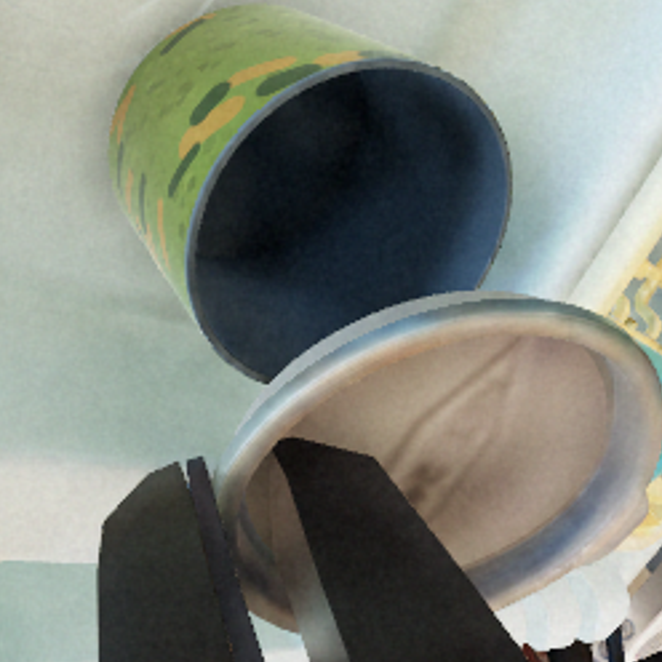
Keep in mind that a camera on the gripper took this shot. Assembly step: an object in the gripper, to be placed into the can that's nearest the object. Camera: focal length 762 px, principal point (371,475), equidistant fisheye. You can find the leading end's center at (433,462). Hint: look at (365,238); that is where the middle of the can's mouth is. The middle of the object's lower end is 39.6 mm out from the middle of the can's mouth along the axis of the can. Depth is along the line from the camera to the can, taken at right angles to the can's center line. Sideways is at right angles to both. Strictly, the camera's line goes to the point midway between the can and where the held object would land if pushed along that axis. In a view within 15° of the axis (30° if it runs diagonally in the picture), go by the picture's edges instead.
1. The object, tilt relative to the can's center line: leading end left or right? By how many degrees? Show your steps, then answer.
Leading end at (433,462)
10 mm back along its center line: (457,516)
If it were straight, that would be at (473,510)
The difference has a component of 15.9 px left
At about 7.5 px/mm, that's 15.9 / 7.5 = 2.1 mm
Its rear end leans asin(2.1 / 10) = 12° that way, so its leading end points right
So: Right, 12°
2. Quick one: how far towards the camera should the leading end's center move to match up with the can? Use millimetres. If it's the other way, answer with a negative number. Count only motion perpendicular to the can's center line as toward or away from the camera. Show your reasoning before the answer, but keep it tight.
Leading end at (433,462), can at (365,238)
Gap along the axis ≈ 39.6 mm
Pushed straight in, it lands at (310,320)
Its miss has a component of 19.4 px away from the camera
Scale that way ≈ 4.41 px/mm
Offset = 19.4 / 4.41 = 4.4 mm
So: 4.4
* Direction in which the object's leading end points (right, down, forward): [-0.27, -0.72, 0.63]
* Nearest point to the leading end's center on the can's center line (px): (507,366)
